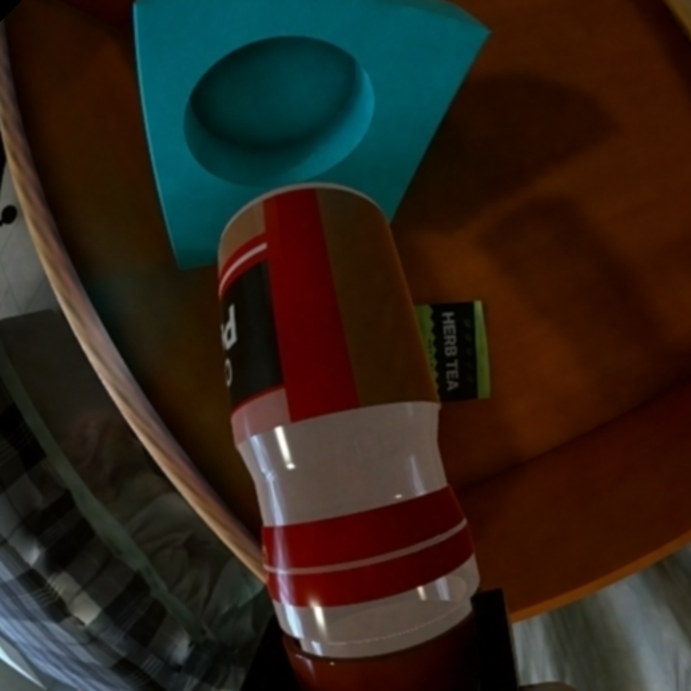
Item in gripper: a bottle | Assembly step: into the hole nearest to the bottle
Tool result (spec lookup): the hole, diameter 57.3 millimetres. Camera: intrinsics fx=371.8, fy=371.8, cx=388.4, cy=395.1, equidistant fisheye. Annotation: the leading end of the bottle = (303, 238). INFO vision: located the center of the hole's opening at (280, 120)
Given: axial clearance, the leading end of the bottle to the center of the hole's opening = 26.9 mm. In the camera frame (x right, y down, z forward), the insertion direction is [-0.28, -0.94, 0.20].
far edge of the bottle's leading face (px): (313, 278)
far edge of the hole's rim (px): (293, 183)
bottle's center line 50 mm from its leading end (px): (330, 389)
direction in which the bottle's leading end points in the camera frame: [-0.23, -0.95, 0.21]
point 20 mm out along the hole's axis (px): (288, 158)
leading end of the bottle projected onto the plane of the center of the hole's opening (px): (290, 183)
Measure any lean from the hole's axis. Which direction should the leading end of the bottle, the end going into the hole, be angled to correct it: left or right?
left
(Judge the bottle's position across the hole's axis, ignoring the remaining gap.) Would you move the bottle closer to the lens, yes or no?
Yes
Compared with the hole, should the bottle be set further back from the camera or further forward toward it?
Further forward
